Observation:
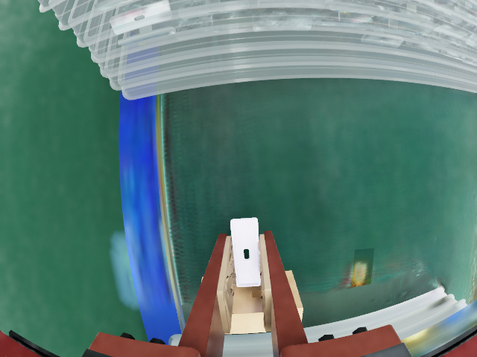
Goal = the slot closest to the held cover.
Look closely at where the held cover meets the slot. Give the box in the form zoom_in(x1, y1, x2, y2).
zoom_in(190, 190, 320, 320)
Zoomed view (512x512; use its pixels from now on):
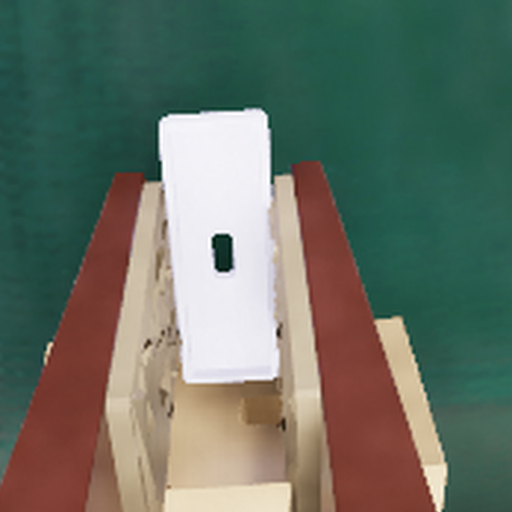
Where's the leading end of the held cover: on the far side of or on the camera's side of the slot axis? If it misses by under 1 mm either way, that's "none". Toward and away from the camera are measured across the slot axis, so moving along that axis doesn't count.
none
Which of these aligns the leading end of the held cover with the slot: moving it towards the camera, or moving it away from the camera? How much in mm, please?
0.3 mm away
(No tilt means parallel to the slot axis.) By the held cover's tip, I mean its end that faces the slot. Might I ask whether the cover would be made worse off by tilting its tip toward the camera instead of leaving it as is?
Yes
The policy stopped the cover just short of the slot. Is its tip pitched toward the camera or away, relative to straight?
Its tip is pitched toward the camera.
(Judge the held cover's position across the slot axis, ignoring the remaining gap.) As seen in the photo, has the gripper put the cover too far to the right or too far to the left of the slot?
It has put it too far to the left.
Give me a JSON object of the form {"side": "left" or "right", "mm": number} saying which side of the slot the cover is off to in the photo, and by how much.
{"side": "left", "mm": 7.7}
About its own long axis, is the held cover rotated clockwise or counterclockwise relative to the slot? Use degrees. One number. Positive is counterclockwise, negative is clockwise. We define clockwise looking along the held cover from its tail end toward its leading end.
-1
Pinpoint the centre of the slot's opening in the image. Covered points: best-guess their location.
(294, 407)
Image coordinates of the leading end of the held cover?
(232, 375)
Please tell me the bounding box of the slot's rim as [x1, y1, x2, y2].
[239, 388, 351, 425]
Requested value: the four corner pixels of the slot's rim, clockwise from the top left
(239, 397), (346, 388), (351, 415), (241, 425)
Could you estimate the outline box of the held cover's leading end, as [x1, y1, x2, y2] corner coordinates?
[184, 364, 280, 385]
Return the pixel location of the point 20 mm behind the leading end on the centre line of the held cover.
(222, 241)
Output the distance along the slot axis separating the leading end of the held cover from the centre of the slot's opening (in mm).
7.0
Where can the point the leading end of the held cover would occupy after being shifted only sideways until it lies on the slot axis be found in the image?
(293, 369)
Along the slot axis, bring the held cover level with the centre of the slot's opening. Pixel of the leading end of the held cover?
(235, 413)
